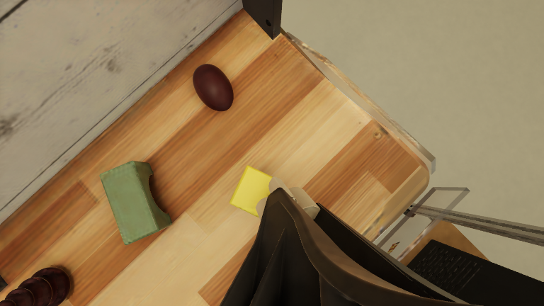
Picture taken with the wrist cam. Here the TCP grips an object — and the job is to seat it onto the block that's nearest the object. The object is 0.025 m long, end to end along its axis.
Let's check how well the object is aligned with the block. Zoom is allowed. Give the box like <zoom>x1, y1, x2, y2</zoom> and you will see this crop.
<zoom>160, 100, 340, 280</zoom>
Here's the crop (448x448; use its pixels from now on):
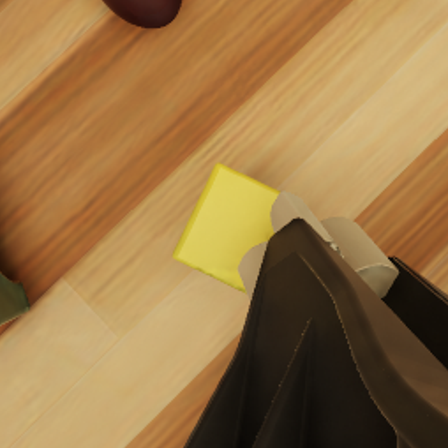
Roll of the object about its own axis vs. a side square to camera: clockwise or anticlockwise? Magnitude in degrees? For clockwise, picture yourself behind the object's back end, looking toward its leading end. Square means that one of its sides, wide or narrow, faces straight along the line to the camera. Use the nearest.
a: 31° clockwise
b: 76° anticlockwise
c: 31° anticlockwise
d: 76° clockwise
c
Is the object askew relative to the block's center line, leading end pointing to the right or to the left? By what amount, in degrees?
Unclear from this view: somewhere between 23° left and 31° right. I'd look again from closer, or from another side.
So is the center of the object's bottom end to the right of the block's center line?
yes
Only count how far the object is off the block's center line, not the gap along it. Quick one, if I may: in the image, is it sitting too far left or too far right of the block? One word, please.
right
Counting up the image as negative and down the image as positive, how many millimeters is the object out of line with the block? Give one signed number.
+3.0 mm
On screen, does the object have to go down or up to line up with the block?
Up
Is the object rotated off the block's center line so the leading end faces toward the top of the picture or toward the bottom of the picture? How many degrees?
Hard to tell from this view: somewhere between 68° up and 14° up. I'd look again from closer, or from another side.
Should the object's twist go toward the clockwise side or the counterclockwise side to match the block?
counterclockwise
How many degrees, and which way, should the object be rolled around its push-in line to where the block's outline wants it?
2° counterclockwise.
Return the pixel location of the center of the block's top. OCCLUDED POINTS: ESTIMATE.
(239, 231)
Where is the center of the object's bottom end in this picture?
(298, 246)
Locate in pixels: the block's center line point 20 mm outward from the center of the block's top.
(234, 236)
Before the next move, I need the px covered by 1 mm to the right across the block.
3.6
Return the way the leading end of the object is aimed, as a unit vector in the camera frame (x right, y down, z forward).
[-0.27, -0.30, 0.92]
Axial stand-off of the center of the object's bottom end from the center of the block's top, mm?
Unclear when looking along the axis: about 2 to 20 mm. A side view would help.
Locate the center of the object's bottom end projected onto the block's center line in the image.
(236, 234)
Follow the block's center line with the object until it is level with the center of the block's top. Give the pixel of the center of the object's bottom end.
(296, 242)
